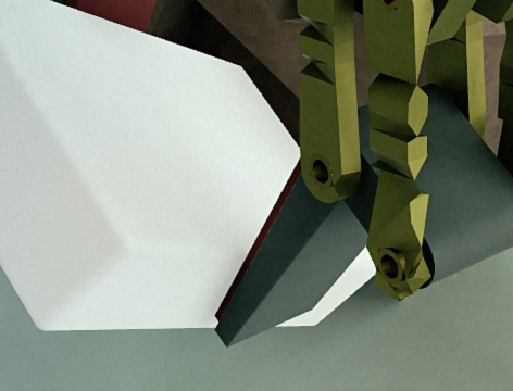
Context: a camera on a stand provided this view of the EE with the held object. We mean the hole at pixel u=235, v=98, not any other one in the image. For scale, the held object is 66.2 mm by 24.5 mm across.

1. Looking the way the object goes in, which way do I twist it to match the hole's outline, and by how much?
Counterclockwise, 10°
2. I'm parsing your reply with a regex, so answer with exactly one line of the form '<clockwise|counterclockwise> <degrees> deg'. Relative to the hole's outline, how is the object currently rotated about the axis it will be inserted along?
clockwise 10 deg
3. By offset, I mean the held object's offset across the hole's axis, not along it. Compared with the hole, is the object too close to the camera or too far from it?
Too close
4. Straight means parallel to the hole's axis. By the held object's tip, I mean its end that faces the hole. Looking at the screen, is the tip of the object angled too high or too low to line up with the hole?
Too low
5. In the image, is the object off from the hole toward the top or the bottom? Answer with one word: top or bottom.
bottom
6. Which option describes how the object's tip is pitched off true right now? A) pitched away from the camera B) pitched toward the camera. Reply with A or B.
A
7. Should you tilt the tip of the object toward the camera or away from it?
toward
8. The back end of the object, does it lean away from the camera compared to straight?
No
